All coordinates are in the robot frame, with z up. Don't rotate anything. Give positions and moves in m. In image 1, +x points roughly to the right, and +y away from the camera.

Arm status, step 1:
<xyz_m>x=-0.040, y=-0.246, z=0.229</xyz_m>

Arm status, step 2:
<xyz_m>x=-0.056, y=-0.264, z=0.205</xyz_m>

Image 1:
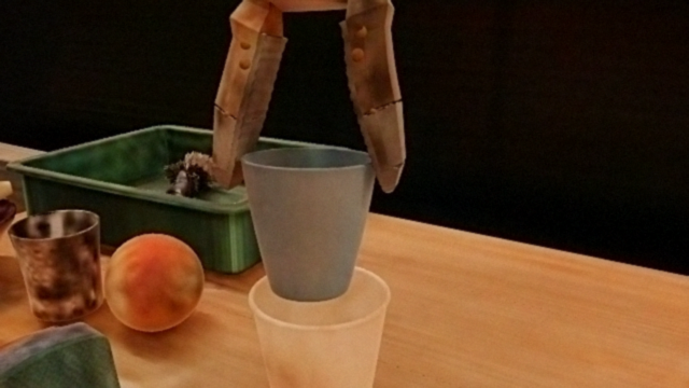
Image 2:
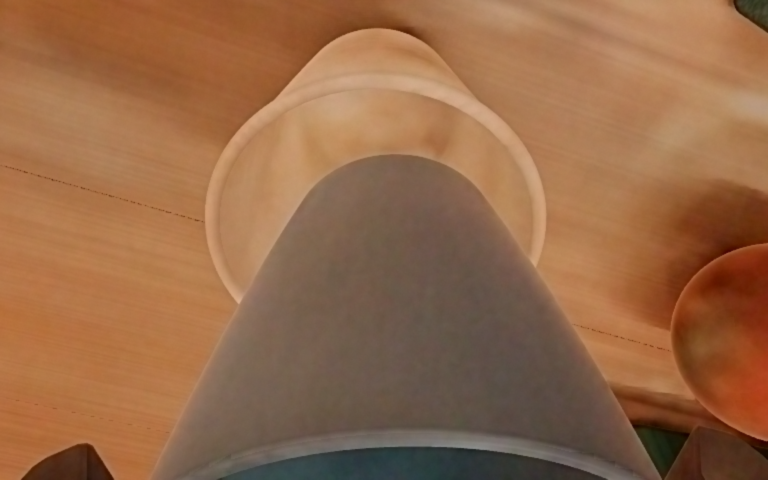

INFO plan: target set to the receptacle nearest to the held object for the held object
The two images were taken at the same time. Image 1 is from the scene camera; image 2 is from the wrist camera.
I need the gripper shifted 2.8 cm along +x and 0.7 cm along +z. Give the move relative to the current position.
x=0.028, y=0.000, z=0.007

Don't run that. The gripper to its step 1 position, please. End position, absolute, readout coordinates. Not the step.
x=-0.040, y=-0.246, z=0.229
